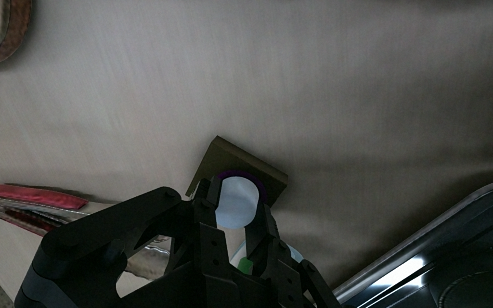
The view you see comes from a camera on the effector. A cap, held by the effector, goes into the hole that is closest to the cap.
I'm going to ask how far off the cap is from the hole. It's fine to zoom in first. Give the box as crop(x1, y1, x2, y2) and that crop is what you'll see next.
crop(180, 140, 280, 240)
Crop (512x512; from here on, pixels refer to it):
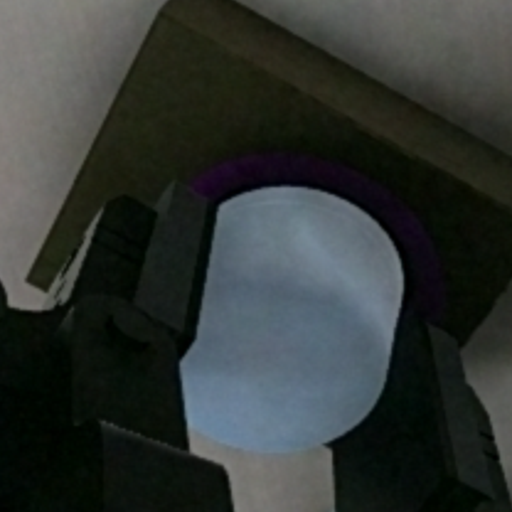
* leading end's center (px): [291, 278]
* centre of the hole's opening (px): [297, 283]
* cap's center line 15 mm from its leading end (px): [281, 347]
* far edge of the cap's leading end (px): [260, 359]
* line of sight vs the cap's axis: 37 degrees
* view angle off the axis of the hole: 35 degrees
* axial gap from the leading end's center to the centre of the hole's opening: 5.3 mm
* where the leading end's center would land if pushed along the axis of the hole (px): [299, 259]
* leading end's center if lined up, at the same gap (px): [290, 302]
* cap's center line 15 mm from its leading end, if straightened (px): [268, 339]
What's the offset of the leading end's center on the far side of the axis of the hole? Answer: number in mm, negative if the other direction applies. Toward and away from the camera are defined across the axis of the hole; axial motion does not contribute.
-4.0
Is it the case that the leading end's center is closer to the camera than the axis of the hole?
yes
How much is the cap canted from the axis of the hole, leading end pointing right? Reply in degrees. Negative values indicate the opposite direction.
-8
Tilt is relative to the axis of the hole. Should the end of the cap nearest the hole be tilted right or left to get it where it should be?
right
